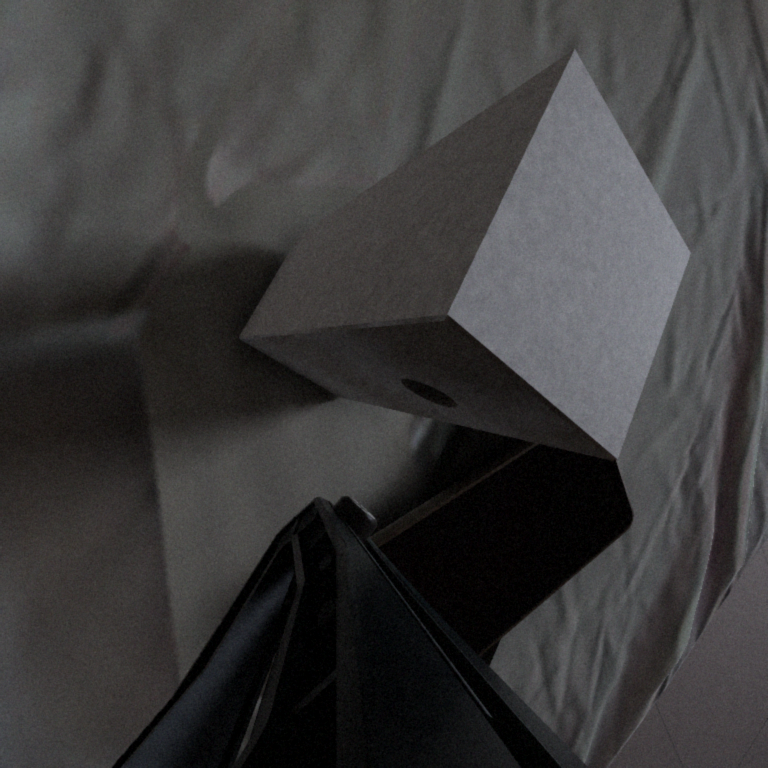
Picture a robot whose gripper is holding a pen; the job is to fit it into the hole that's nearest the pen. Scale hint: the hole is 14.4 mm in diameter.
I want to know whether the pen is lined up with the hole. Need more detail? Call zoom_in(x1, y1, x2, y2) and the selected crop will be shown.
zoom_in(240, 290, 510, 560)
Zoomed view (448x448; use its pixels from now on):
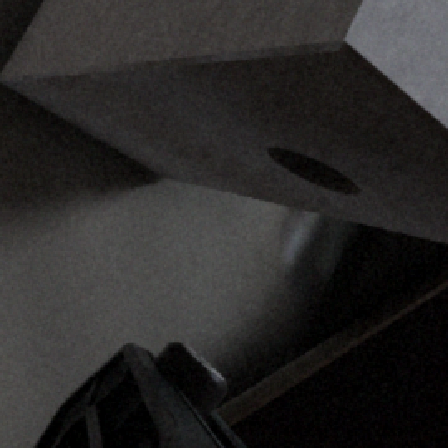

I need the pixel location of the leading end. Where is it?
[202, 361]

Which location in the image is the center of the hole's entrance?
[312, 171]

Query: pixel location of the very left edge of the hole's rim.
[266, 149]

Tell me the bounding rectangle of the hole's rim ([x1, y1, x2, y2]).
[267, 147, 360, 194]

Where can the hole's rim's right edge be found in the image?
[360, 193]

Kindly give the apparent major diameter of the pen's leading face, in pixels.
77

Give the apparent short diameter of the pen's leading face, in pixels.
6

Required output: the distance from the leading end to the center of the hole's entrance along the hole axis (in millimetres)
29

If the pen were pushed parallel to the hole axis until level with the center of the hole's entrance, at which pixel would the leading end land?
[298, 161]

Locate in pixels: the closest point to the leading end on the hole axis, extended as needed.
[220, 368]

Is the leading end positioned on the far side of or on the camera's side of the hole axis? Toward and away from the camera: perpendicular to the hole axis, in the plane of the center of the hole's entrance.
camera's side

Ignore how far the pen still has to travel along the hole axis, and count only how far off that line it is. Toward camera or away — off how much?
2 mm toward the camera.

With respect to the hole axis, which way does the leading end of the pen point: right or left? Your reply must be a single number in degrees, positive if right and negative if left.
14.1

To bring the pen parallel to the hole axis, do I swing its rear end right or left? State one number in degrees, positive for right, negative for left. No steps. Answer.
14.1

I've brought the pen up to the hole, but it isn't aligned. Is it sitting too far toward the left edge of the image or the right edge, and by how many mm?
The left edge, 2 mm
